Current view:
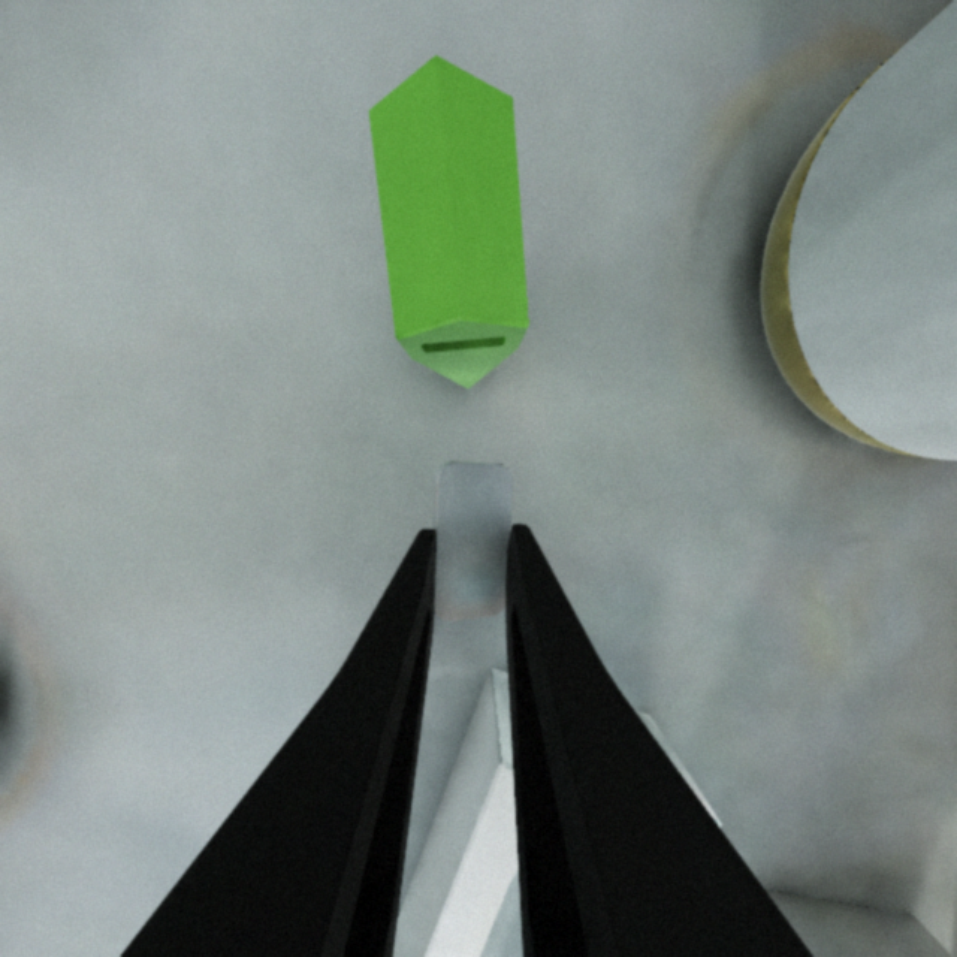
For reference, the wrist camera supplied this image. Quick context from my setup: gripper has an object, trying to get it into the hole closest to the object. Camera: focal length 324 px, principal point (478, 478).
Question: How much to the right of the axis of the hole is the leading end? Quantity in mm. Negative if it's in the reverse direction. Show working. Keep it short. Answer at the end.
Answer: Leading end at (474, 462), hole at (463, 345)
Gap along the axis ≈ 25.9 mm
Pushed straight in, it lands at (463, 344)
Its miss has a component of 0.3 px to the left
Scale that way ≈ 4.54 px/mm
Offset = 0.3 / 4.54 = 0.1 mm
Answer: -0.1
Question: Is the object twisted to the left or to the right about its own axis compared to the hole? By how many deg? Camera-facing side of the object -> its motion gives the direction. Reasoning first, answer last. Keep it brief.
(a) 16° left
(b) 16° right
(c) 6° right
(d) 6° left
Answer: Across its leading end, its midline runs from (440, 460) to (506, 463)
Matched to the hole, that would run from (440, 460) to (508, 463)
So it's rolled about 16° to the right
Answer: b
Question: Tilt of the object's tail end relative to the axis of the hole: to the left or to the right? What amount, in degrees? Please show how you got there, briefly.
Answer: Leading end at (474, 462)
30 mm back along its center line: (469, 588)
If it were straight, that would be at (486, 585)
The difference has a component of 16.9 px to the left
At about 4.19 px/mm, that's 16.9 / 4.19 = 4.0 mm
Its tail end leans asin(4.0 / 30) = 8° that way, so its leading end points to the right
Answer: left, 8°
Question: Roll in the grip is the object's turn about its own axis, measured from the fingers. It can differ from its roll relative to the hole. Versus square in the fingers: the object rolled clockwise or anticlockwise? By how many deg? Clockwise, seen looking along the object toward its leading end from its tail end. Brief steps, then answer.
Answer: Across its leading end, its midline runs from (440, 460) to (506, 463)
Square in the fingers, that would run from (440, 460) to (508, 463)
So it's rolled about 15° clockwise
Answer: clockwise, 15°
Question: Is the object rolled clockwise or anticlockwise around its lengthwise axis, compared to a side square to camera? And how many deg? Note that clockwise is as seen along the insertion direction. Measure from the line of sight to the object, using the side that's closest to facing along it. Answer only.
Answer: clockwise, 16°
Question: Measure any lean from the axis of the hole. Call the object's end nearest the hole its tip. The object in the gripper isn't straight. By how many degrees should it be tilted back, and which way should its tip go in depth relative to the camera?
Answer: 3°, tip toward the camera
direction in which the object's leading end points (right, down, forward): [0.04, -1.00, -0.07]
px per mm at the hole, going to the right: 4.5
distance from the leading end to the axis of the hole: 0.2 mm
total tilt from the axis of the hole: 8°
